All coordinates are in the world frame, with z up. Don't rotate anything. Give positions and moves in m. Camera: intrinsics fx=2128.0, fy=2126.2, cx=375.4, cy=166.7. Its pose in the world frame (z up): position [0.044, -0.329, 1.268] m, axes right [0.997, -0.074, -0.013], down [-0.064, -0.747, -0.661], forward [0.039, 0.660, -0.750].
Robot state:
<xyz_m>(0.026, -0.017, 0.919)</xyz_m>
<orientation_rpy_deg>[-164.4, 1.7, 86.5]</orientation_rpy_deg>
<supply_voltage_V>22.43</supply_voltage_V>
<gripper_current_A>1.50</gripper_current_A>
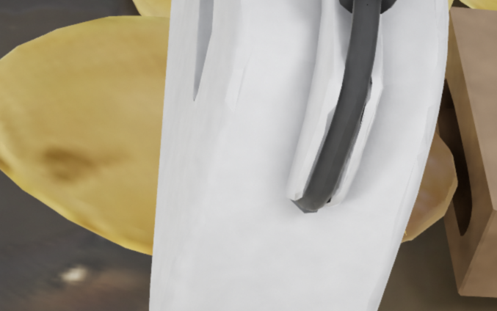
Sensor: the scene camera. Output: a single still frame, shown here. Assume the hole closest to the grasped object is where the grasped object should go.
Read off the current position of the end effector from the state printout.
(0.026, -0.017, 0.919)
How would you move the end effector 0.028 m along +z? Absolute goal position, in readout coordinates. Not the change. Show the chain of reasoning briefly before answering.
Now at (0.026, -0.017, 0.919)
Move by (0.000, 0.000, 0.028)
x: 0.026 + 0.000 = 0.026
y: -0.017 + 0.000 = -0.017
z: 0.919 + 0.028 = 0.947
Final answer: (0.026, -0.017, 0.947)
